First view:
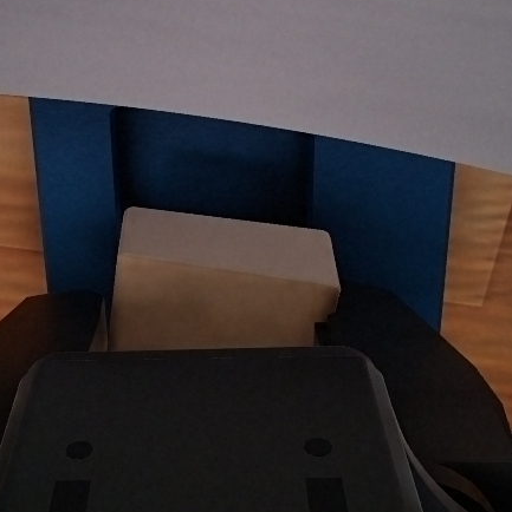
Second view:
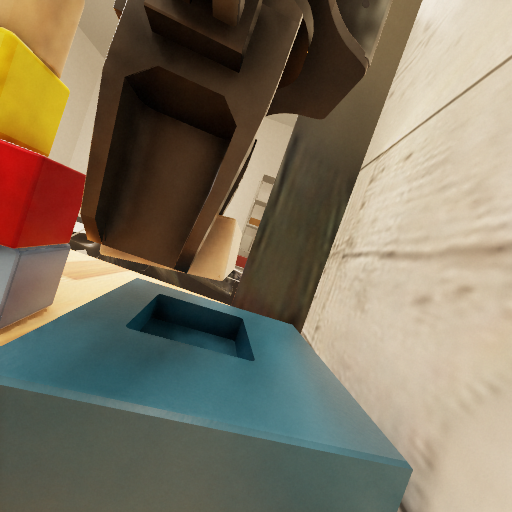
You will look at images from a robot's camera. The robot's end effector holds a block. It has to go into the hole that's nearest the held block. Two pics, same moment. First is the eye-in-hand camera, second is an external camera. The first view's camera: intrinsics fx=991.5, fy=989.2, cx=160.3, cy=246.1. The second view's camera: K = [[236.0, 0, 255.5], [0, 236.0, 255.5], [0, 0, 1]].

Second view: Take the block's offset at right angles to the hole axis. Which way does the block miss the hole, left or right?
left
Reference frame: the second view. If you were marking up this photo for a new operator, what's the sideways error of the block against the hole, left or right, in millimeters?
Left, 10 mm
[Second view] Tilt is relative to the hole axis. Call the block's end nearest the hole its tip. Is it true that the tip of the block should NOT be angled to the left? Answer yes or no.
no
